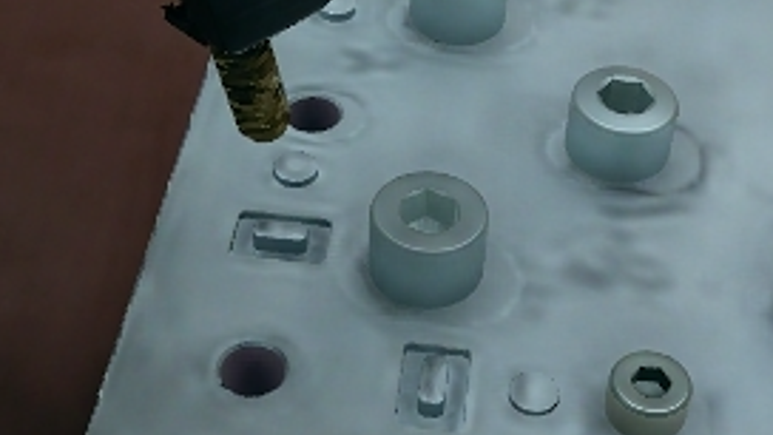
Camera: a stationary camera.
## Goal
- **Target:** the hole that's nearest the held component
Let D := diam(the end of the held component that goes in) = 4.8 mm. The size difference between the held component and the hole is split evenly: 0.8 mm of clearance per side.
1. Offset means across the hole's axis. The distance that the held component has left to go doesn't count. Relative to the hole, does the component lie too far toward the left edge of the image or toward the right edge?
It lies too far toward the right edge.
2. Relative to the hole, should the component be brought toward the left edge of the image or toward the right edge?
It should be brought toward the left edge.
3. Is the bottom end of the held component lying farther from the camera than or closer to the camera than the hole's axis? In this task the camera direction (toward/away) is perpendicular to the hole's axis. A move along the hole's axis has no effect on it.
farther
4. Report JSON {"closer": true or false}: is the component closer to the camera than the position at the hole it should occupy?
{"closer": false}
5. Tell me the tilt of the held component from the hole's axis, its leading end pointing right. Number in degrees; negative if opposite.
10
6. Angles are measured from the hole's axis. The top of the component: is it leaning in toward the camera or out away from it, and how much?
In toward the camera, 10 degrees
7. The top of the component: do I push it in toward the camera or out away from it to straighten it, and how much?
Out away from the camera, 10 degrees
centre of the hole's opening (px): [252, 368]
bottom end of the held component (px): [266, 127]
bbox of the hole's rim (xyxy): [219, 343, 285, 394]
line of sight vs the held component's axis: 40°
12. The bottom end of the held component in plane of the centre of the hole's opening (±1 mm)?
no
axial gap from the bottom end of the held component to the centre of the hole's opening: 29.9 mm
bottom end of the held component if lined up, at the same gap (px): [241, 147]
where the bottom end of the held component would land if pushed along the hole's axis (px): [273, 348]
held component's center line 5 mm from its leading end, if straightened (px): [265, 83]
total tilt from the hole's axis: 14°
